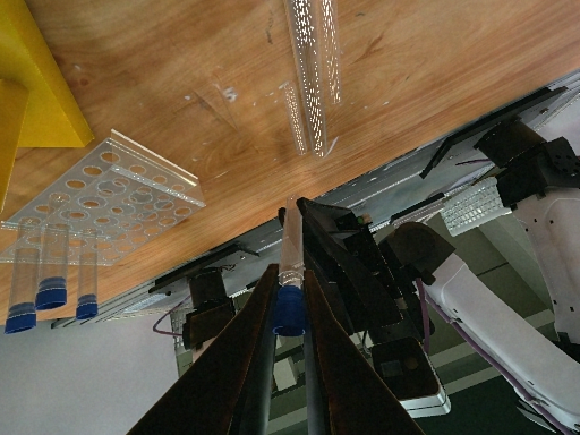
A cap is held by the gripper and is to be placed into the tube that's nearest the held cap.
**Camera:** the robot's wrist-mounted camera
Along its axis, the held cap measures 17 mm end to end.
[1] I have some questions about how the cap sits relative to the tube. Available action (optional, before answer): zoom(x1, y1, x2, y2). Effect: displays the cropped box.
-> zoom(220, 250, 340, 370)
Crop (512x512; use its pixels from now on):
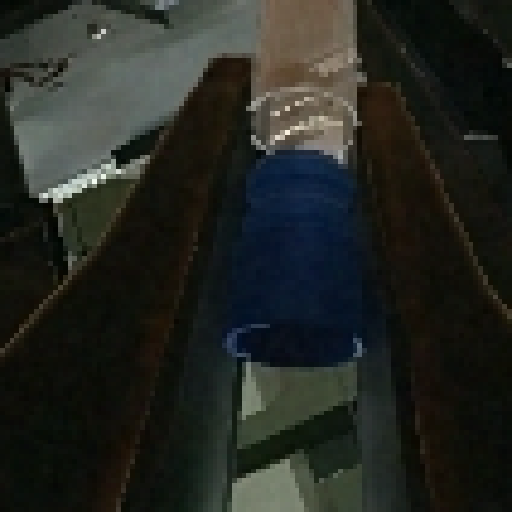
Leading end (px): (301, 169)
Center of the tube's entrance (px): (301, 125)
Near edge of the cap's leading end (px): (302, 143)
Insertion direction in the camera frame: [0.04, -0.57, 0.82]
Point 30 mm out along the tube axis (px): (286, 447)
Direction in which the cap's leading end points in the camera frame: [0.04, -0.68, 0.73]
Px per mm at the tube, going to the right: 9.4
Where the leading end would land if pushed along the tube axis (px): (302, 138)

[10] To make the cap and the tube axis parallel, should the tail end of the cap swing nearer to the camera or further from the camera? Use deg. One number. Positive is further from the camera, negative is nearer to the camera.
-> -9

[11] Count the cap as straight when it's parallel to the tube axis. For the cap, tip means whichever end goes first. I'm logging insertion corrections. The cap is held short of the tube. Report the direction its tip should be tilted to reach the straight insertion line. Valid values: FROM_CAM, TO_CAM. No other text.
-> FROM_CAM

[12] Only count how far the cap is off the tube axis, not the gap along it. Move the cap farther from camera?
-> No

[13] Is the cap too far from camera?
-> Yes

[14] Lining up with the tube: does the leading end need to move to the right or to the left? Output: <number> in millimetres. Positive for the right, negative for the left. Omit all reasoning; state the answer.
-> -0.1
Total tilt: 9 degrees
